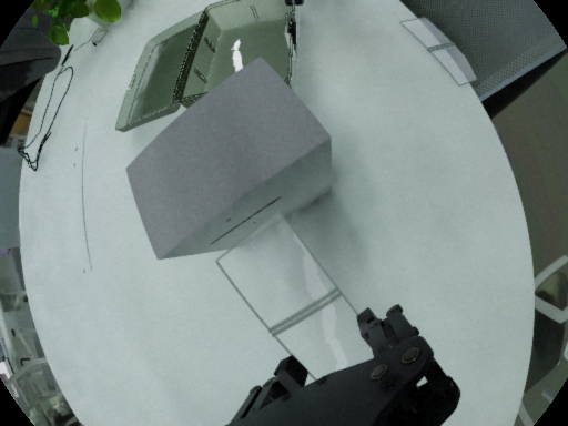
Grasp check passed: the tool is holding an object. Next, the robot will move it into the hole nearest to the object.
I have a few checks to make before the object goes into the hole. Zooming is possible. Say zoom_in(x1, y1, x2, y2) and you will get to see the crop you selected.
zoom_in(140, 126, 440, 426)
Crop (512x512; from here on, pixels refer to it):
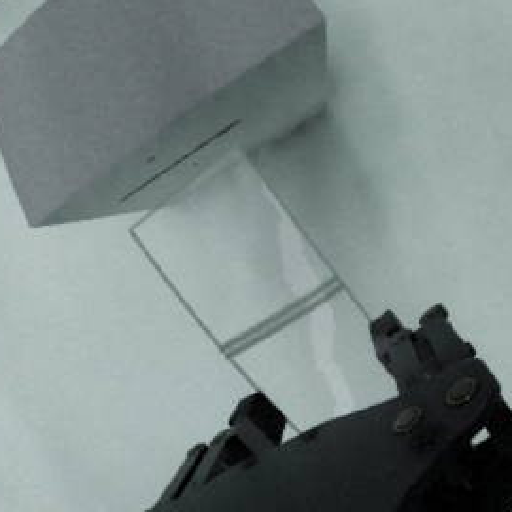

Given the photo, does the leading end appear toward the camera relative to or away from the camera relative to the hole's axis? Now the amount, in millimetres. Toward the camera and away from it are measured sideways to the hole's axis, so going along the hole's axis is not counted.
Unclear from this view: somewhere between 4.0 mm toward and 8.0 mm away. I'd look again from closer, or from another side.

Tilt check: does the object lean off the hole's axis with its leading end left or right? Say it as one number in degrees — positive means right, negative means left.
-6

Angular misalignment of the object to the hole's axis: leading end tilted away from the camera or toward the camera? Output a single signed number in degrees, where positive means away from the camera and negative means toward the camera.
-4

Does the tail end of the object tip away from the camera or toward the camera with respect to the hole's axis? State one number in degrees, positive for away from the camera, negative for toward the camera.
+4

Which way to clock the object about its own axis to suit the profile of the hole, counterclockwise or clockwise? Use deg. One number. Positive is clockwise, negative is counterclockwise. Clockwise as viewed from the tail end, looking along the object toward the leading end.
+2

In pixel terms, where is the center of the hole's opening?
(176, 162)

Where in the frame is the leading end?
(179, 188)

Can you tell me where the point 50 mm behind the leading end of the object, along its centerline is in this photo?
(272, 310)

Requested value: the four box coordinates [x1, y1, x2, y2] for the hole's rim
[118, 119, 241, 201]

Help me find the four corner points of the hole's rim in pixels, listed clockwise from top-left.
(118, 201), (239, 119), (241, 120), (122, 201)

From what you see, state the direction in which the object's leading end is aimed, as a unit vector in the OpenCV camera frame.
[-0.60, -0.79, 0.10]

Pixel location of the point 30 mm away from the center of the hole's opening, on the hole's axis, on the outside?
(223, 243)

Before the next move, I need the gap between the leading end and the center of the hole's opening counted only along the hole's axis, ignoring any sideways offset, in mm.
7.7 mm

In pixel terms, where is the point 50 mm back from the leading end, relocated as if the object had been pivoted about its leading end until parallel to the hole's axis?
(259, 321)

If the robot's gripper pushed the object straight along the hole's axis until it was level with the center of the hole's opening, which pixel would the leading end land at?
(167, 168)
